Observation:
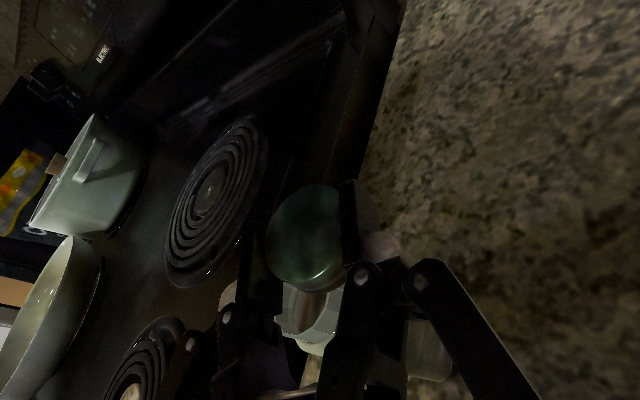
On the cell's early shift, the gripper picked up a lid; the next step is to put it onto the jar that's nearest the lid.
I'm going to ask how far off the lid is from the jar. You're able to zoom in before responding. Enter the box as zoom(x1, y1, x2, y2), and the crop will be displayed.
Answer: zoom(210, 100, 470, 360)
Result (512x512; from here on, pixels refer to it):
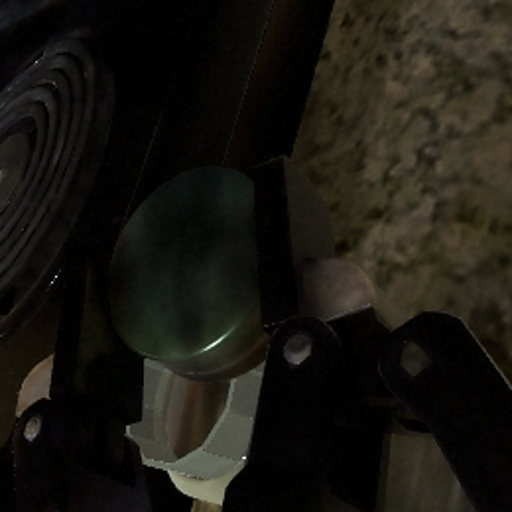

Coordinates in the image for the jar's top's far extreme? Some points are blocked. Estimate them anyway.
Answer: (134, 360)

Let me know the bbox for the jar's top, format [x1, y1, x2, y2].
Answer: [124, 305, 237, 469]

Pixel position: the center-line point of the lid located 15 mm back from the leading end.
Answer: (184, 259)

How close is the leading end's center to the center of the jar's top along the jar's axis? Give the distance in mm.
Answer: 6.4 mm

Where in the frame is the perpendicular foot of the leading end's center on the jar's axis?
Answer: (157, 376)

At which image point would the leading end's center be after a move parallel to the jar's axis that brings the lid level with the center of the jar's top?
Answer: (241, 293)

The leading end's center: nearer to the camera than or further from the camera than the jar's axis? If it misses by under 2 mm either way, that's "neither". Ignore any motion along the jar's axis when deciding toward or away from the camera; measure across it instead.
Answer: Nearer

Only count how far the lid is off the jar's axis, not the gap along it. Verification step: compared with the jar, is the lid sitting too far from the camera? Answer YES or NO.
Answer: NO

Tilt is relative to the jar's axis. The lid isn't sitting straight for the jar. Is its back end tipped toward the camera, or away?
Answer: Toward

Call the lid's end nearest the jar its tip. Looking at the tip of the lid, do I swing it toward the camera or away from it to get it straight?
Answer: Toward
